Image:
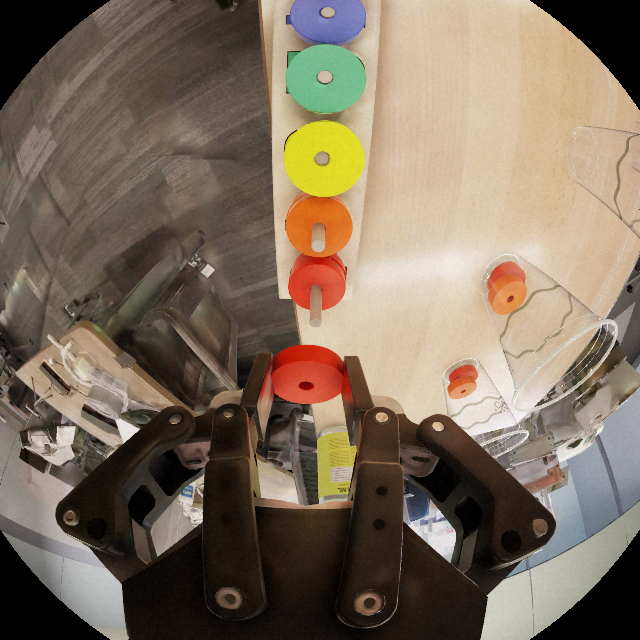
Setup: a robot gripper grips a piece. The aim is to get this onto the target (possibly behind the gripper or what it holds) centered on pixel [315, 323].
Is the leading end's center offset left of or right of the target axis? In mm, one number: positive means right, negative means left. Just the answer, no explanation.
-4
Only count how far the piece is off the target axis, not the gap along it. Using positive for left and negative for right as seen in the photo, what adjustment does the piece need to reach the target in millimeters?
-4 mm
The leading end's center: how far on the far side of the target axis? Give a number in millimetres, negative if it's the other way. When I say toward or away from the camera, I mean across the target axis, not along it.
8
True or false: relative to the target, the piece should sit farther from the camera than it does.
False
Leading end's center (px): (307, 368)
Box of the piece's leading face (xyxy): [271, 343, 344, 388]
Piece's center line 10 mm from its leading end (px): (307, 385)
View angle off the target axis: 44°
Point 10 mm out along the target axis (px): (315, 336)
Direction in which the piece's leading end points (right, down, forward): [-0.02, -0.67, 0.75]
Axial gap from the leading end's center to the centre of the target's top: 25 mm
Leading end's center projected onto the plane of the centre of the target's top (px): (308, 333)
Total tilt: 1°
